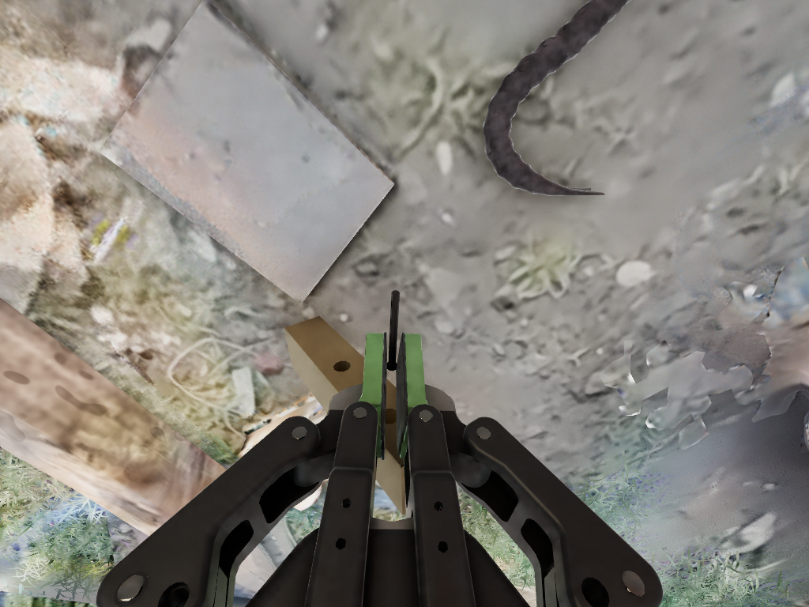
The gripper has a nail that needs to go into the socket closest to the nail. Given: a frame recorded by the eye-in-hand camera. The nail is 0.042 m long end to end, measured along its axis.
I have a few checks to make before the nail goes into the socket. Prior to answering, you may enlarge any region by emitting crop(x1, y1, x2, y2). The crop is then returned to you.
crop(270, 300, 460, 490)
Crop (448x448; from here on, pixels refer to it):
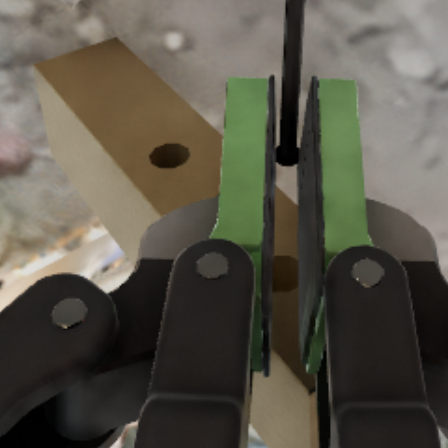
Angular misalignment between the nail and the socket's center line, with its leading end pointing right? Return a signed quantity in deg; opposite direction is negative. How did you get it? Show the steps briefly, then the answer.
Leading end at (287, 157)
30 mm back along its center line: (293, 36)
If it were straight, that would be at (281, 23)
The difference has a component of 10.9 px right
At about 5.63 px/mm, that's 10.9 / 5.63 = 1.9 mm
Its rear end leans asin(1.9 / 30) = 4° that way, so its leading end points left
=> -4
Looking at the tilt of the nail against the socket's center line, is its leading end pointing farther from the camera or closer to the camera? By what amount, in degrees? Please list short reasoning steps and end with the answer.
If it were straight, the nail would be seen about 52° from end-on
It's seen about 44° from end-on
Its rear end leans 52 - 44 = 8° closer to the camera, so its leading end points farther from the camera
=> 8 degrees farther
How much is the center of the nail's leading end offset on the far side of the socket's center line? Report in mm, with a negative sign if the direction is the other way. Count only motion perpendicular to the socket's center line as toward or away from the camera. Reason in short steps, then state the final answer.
Leading end at (287, 157), socket at (281, 273)
Gap along the axis ≈ 31.0 mm
Pushed straight in, it lands at (292, 272)
Its miss has a component of 0.2 px farther from the camera
Scale that way ≈ 3.5 px/mm
Offset = 0.2 / 3.5 = 0.1 mm
=> 0.1
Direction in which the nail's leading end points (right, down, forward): [-0.06, 0.81, 0.58]
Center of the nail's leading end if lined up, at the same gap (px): (275, 157)
